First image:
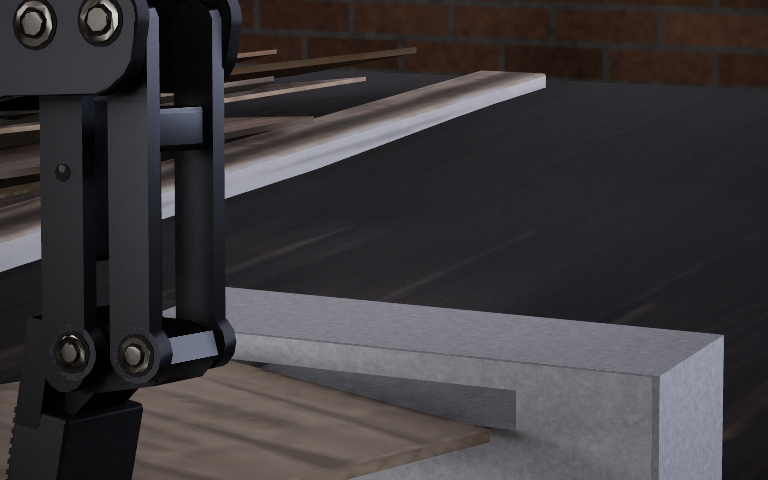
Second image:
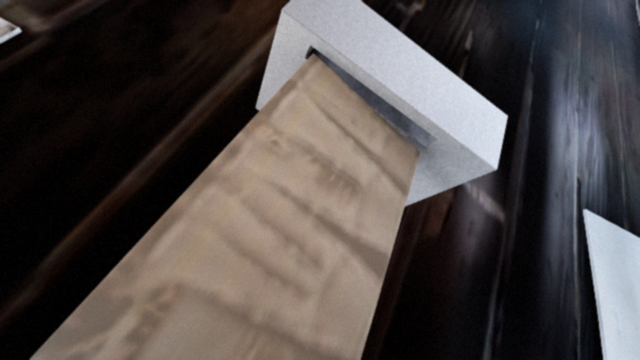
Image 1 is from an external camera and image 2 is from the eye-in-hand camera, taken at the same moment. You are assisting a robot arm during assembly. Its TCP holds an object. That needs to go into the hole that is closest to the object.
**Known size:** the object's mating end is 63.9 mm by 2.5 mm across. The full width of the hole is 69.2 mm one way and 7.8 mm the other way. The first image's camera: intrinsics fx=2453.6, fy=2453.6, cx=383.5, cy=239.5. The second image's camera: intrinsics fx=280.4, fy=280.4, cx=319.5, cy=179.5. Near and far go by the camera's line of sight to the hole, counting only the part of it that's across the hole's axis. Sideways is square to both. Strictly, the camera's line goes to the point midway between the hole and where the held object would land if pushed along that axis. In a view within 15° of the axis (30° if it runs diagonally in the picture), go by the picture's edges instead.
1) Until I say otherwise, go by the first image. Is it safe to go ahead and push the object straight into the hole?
Not yet. Tilt the object's rear end 7.2° toward the bottom of the picture and 3.7° away from the viewer, pivoting on its leading end. Twist it 7.5° anticlockwise, as seen from its rear end. Then slide it straight in.
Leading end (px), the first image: (343, 396)
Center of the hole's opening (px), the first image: (354, 391)
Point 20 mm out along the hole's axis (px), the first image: (306, 416)
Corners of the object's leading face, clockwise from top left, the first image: (205, 353), (491, 429), (489, 442), (203, 365)
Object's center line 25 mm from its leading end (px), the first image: (280, 409)
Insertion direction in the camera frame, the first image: [0.45, -0.18, 0.88]
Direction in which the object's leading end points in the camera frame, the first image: [0.45, -0.04, 0.89]
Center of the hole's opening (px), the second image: (371, 99)
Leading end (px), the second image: (368, 107)
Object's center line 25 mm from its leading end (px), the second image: (348, 143)
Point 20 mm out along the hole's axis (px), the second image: (354, 129)
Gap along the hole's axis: 0.55 cm
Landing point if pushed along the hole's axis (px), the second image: (372, 99)
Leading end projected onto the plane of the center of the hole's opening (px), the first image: (356, 390)
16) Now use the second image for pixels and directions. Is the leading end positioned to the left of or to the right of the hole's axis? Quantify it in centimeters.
0.04 cm right
